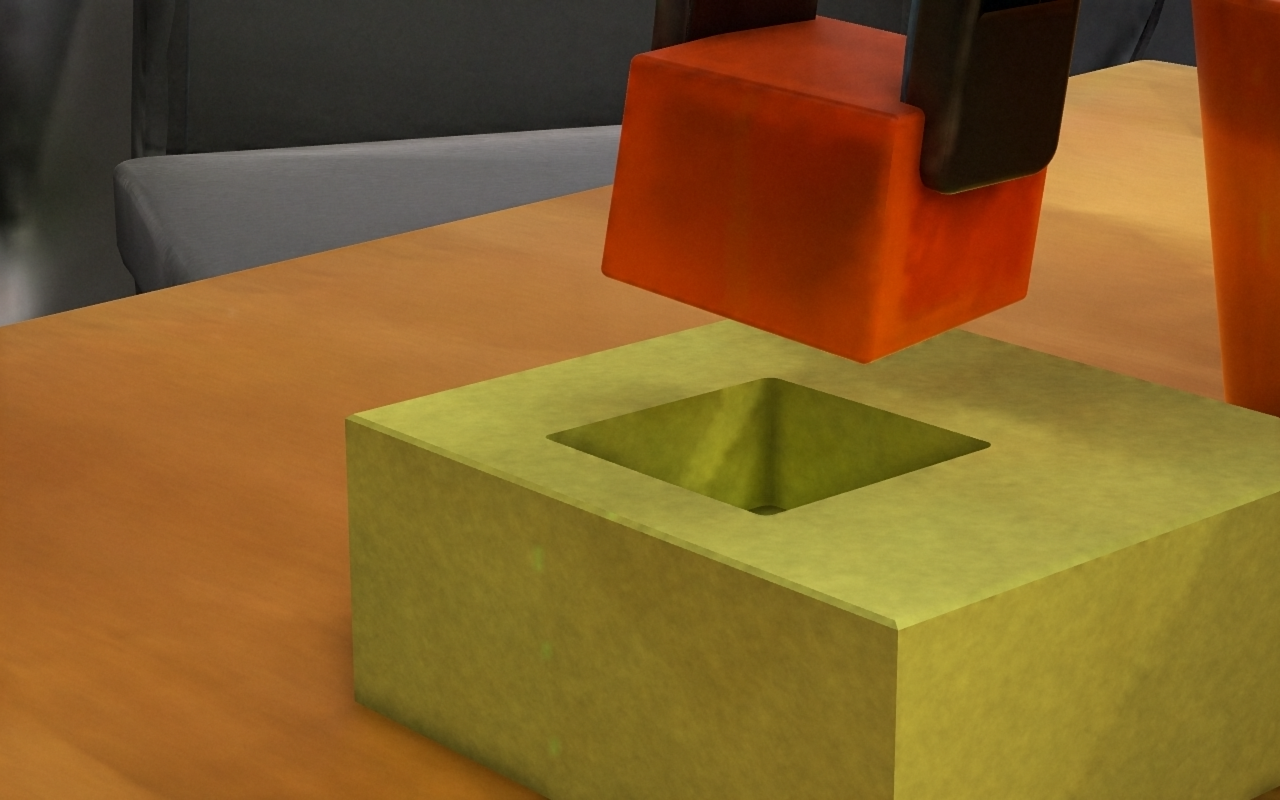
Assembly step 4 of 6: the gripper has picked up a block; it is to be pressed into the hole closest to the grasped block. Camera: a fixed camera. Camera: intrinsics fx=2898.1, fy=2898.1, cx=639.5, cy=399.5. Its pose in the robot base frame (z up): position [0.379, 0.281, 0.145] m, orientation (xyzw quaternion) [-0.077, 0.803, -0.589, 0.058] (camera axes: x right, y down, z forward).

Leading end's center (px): [815, 289]
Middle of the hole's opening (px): [767, 440]
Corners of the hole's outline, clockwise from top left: [541, 436], [769, 374], [996, 445], [765, 518]
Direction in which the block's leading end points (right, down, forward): [-0.11, 0.93, 0.36]
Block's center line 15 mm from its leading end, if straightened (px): [817, 164]
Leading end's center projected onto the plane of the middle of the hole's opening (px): [813, 423]
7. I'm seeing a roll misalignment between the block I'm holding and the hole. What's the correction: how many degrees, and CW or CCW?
12.1° CW
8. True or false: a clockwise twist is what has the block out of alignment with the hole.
False
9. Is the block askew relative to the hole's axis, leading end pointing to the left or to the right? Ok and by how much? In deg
Left, 6.4°
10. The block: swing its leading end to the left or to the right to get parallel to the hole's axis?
Right
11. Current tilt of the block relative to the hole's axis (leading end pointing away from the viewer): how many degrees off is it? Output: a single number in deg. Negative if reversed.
3.4
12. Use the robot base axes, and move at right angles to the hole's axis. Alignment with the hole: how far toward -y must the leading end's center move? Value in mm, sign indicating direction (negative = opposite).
-7.5
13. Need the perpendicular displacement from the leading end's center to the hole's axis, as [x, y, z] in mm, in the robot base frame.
[4.3, 7.5, 0.0]
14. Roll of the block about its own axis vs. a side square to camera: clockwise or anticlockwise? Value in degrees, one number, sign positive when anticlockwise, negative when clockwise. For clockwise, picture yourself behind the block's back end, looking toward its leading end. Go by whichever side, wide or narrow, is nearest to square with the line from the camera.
-30.7
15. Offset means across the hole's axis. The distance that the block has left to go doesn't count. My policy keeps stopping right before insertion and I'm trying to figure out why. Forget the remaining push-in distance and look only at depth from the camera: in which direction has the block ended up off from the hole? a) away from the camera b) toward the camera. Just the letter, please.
a
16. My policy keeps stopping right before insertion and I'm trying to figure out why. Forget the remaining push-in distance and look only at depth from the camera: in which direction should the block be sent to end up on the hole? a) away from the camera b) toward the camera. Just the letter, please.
b
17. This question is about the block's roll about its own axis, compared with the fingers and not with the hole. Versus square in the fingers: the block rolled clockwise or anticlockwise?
Anticlockwise
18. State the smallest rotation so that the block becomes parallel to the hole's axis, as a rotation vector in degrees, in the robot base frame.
[2, 7, 0]
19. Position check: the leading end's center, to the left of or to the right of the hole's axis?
Right
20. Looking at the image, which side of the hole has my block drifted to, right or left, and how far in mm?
Right, 5.3 mm
